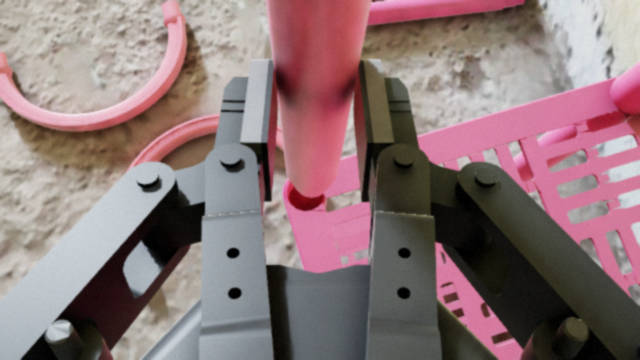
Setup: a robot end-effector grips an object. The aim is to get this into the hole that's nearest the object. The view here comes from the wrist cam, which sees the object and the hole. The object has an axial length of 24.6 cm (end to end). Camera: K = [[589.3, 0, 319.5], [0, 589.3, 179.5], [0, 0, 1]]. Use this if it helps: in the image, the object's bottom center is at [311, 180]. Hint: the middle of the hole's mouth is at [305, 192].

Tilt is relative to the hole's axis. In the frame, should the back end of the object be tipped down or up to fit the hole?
down

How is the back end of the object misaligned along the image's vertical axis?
Tilted up

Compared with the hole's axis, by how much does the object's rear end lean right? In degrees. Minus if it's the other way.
1
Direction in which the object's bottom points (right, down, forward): [-0.02, 0.25, 0.97]
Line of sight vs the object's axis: 15°
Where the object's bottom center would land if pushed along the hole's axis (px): [311, 192]
